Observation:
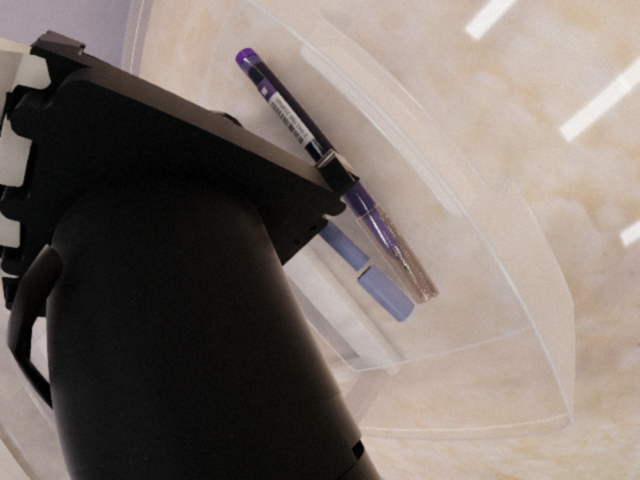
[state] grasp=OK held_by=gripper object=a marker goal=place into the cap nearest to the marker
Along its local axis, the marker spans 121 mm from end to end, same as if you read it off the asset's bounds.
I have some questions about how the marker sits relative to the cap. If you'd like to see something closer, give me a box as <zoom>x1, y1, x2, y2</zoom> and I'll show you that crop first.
<zoom>300, 220, 400, 320</zoom>
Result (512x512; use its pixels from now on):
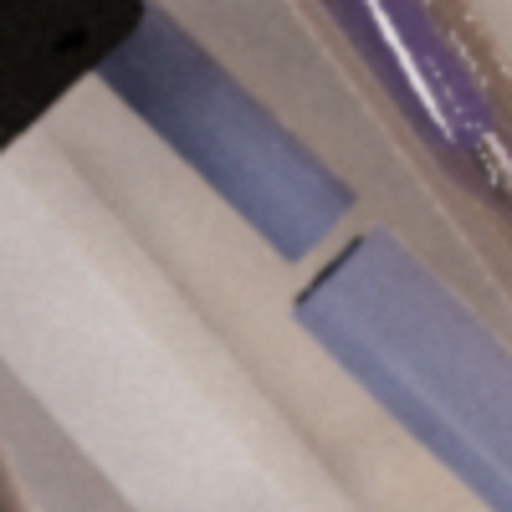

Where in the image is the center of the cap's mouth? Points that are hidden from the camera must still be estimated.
(328, 270)

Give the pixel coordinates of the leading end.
(325, 230)

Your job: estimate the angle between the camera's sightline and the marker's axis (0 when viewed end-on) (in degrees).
86.5 degrees

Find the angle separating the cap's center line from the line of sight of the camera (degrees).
85.8 degrees

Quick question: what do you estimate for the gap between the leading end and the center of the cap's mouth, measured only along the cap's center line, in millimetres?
2.9 mm

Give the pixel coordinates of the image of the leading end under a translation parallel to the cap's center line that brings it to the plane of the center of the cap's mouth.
(347, 252)

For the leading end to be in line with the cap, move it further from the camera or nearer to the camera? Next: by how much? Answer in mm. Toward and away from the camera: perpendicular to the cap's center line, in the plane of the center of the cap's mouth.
Can't tell exactly from this view: probably between 18.0 mm nearer and 10.0 mm further. I'd look again from closer, or from another side.

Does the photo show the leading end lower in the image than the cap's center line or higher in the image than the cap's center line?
higher

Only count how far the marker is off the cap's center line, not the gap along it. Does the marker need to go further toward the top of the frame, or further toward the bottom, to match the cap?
Further toward the bottom

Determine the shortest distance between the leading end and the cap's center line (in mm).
3.0 mm
